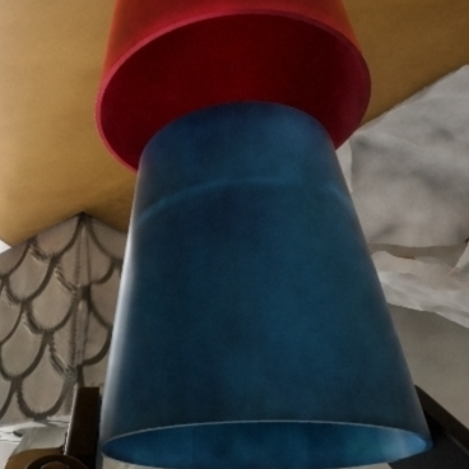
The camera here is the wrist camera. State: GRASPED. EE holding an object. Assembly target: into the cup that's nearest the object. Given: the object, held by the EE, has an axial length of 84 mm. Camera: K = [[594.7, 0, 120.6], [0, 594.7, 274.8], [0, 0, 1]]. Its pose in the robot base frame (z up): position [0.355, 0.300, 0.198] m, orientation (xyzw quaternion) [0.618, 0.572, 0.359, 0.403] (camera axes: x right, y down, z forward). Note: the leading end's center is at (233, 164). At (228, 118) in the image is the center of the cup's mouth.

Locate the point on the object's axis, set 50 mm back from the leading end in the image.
(245, 321)
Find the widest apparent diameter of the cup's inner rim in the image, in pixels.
266 px
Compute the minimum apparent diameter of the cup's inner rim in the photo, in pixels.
171 px
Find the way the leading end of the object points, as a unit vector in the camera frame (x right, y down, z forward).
[0.02, -0.90, 0.43]
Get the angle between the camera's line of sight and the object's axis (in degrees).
54.8°
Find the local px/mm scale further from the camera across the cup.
2.2
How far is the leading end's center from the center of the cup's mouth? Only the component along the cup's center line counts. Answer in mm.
8.2 mm
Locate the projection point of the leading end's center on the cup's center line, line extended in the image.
(230, 141)
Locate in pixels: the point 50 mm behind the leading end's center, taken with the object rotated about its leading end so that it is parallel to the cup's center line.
(245, 322)
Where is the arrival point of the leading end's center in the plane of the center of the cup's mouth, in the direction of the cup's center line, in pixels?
(232, 142)
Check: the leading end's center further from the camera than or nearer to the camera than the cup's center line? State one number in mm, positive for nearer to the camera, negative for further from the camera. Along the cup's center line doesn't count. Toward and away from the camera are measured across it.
-11.5
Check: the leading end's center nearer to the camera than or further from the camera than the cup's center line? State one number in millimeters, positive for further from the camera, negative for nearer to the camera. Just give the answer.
11.5
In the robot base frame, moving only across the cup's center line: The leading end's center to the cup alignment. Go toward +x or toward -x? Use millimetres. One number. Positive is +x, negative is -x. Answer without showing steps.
-11.3
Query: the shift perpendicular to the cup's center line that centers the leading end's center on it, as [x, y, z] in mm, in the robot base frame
[-11.3, -1.9, 0.0]
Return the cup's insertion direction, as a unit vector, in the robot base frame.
[0.00, 0.00, -1.00]
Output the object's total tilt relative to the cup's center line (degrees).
0.5°
